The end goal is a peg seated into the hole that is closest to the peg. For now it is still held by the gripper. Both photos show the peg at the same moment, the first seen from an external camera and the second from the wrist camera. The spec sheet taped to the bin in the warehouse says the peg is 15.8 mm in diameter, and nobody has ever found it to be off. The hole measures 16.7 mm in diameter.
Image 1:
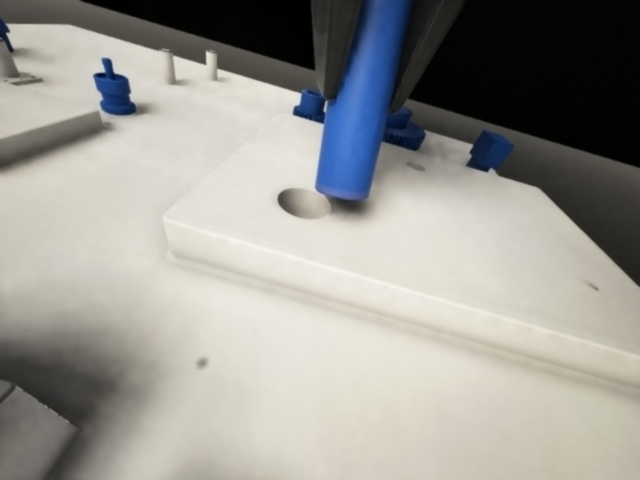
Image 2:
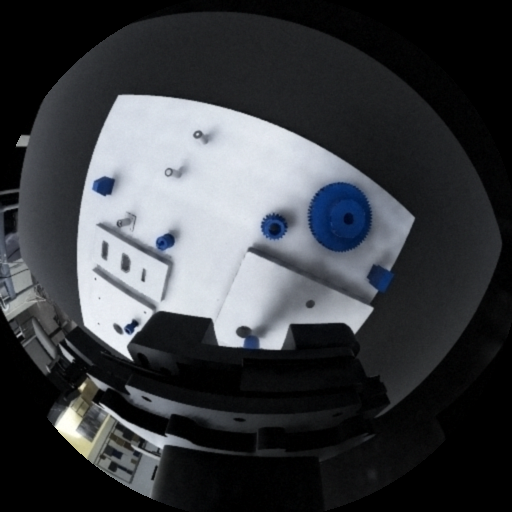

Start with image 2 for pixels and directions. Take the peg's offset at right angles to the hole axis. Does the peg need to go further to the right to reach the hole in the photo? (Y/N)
N
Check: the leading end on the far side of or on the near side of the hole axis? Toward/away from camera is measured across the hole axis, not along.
Far side
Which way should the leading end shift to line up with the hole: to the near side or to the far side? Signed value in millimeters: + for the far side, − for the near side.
-5.5
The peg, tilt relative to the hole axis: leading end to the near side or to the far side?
Far side
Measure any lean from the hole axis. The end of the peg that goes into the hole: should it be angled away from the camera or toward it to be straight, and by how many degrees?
Toward the camera, 20°
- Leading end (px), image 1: (341, 193)
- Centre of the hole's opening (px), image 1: (304, 202)
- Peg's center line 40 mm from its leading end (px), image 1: (372, 24)
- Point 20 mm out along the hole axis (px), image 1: (318, 139)
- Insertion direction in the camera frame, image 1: [-0.22, 0.73, 0.65]
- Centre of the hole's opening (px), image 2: (244, 332)
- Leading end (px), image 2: (251, 342)
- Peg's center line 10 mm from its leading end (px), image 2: (251, 346)
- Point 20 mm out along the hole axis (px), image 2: (242, 345)
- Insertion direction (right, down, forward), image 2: [0.04, -0.29, 0.96]
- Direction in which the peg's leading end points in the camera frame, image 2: [0.01, 0.06, 1.00]
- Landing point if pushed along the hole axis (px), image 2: (252, 337)
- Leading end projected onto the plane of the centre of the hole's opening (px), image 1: (334, 215)
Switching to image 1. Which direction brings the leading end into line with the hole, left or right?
Left
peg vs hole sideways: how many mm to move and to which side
10.0 mm, left
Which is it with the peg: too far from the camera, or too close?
Too close to the camera, 2.7 mm.
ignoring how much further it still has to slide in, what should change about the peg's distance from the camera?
make it farther
